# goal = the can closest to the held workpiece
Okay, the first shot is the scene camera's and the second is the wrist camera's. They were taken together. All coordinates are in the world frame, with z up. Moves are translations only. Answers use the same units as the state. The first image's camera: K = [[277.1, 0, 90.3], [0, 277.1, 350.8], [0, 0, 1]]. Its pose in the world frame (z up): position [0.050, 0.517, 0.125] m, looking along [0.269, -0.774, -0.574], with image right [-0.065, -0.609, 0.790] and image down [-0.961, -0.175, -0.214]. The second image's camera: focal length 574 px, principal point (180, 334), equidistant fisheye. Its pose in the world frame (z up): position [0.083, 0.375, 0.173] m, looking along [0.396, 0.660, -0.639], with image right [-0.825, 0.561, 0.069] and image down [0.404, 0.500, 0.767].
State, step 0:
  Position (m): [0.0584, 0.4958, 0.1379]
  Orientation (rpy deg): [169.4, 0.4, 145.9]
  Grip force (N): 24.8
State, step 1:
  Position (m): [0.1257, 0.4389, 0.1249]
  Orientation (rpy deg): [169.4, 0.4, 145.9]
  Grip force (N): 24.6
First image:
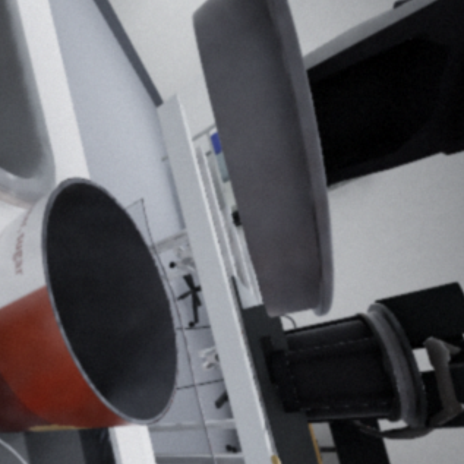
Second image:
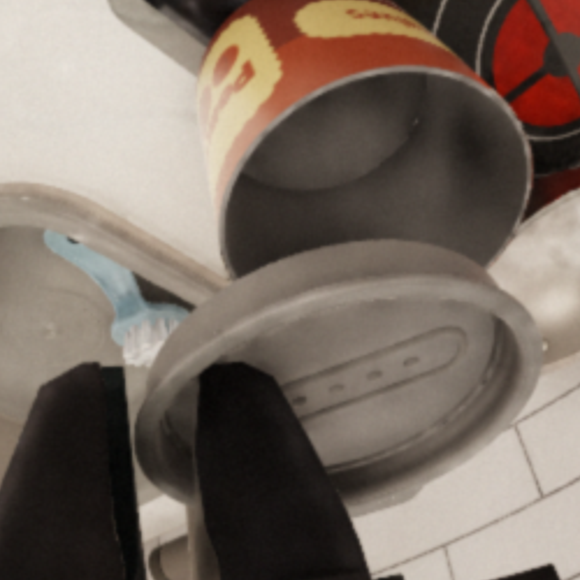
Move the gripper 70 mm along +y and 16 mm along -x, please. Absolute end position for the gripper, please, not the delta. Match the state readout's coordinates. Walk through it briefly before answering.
Now at [0.1257, 0.4389, 0.1249]
Move by [-0.0160, 0.0700, 0.0000]
x: 0.1257 - 0.0160 = 0.1097
y: 0.4389 + 0.0700 = 0.5089
z: 0.1249 + 0.0000 = 0.1249
So: [0.1097, 0.5089, 0.1249]
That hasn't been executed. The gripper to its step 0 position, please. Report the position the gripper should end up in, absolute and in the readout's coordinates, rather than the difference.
[0.0584, 0.4958, 0.1379]
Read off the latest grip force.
24.6 N
